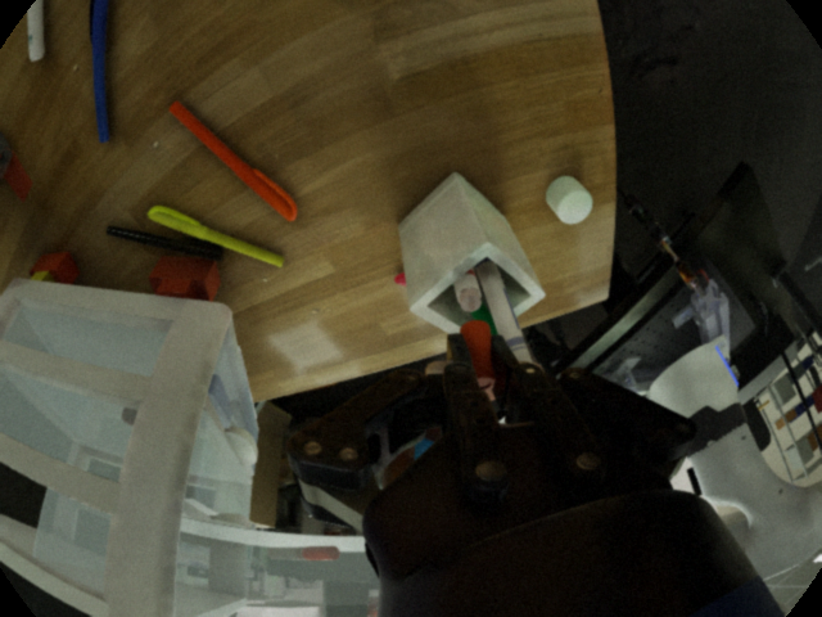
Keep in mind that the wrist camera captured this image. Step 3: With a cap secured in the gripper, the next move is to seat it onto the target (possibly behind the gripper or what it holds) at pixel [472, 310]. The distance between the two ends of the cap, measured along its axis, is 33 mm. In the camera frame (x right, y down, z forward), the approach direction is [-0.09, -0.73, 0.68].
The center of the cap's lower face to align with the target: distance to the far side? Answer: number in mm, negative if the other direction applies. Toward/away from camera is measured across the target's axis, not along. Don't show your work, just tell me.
2.8
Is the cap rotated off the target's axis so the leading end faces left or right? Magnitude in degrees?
right, 6°
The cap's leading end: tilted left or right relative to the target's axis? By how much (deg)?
right, 6°
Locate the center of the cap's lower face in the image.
(474, 329)
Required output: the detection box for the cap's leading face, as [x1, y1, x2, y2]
[459, 319, 489, 339]
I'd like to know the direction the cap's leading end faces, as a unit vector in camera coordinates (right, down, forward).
[0.02, -0.73, 0.68]
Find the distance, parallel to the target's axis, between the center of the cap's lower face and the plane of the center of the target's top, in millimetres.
15.6 mm
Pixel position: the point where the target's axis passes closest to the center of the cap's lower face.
(479, 331)
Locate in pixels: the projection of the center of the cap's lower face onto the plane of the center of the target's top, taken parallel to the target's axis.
(468, 308)
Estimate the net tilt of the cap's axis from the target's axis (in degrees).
6°
